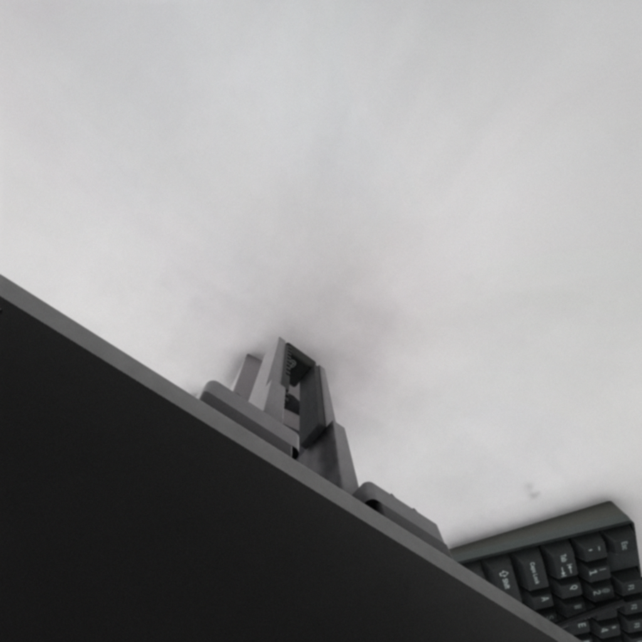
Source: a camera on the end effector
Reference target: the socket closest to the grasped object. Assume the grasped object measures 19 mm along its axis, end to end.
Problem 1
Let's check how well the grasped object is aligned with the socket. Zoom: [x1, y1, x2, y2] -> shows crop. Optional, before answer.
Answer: [220, 290, 370, 440]
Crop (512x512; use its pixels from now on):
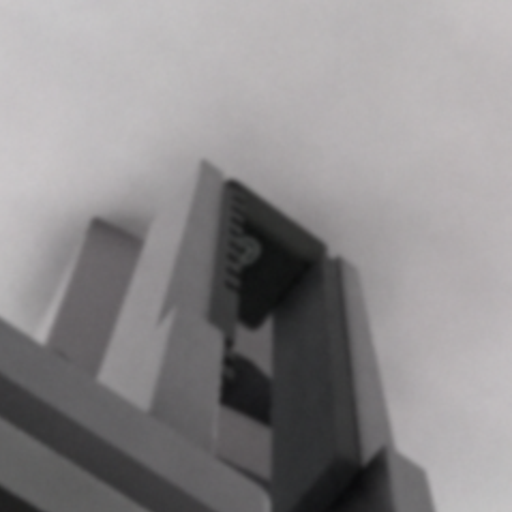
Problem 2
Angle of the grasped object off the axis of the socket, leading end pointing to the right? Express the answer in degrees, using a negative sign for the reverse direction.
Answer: -10
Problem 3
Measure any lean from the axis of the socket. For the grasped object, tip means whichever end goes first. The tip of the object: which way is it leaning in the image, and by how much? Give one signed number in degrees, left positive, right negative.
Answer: 10°
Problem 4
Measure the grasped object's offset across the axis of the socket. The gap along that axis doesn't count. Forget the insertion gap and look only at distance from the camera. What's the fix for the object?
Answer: Move it away from the camera.
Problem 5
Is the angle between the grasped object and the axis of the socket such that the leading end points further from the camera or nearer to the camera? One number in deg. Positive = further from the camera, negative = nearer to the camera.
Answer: +2
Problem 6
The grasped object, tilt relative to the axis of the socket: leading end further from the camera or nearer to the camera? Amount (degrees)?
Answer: 2° further
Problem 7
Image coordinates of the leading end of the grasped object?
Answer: x=203, y=304
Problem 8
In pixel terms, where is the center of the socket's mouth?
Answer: x=229, y=378
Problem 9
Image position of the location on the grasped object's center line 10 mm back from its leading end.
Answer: x=244, y=257
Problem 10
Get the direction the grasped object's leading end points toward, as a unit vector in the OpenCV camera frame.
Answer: [-0.63, 0.73, 0.28]
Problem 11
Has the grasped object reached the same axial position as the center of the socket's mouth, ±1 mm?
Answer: no
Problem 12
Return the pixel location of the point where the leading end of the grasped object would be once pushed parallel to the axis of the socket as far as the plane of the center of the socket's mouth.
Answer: x=165, y=368
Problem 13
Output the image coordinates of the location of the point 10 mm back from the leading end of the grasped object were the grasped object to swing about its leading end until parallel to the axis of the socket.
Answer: x=235, y=250
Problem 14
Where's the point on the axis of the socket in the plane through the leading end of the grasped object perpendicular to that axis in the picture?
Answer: x=267, y=317
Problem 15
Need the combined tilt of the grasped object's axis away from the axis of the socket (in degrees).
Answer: 10
